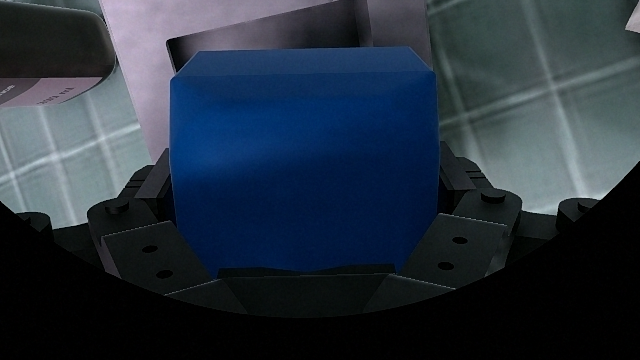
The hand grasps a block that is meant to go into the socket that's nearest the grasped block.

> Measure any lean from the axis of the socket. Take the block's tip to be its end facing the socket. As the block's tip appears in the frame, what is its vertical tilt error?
Tip tilted down

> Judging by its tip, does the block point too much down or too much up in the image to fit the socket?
down

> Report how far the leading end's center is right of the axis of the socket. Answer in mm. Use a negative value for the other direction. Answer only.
0

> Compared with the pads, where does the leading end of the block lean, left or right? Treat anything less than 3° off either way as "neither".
neither

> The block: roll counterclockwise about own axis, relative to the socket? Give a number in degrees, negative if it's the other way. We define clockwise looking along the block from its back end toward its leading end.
-10

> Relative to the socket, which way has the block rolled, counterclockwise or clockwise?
Clockwise

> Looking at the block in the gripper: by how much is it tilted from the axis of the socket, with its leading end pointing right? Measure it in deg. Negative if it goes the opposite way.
+12

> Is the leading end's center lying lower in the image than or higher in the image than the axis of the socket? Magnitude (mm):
3 mm lower

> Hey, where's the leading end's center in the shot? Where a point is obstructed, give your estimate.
(306, 151)

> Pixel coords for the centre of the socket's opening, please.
(288, 113)

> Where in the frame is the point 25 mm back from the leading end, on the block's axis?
(306, 181)

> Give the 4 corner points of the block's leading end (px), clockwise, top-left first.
(194, 51), (412, 46), (404, 239), (213, 244)

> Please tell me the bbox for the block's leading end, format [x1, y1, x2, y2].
[194, 46, 412, 244]

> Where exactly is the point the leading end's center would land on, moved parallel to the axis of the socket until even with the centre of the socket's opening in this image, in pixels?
(288, 121)
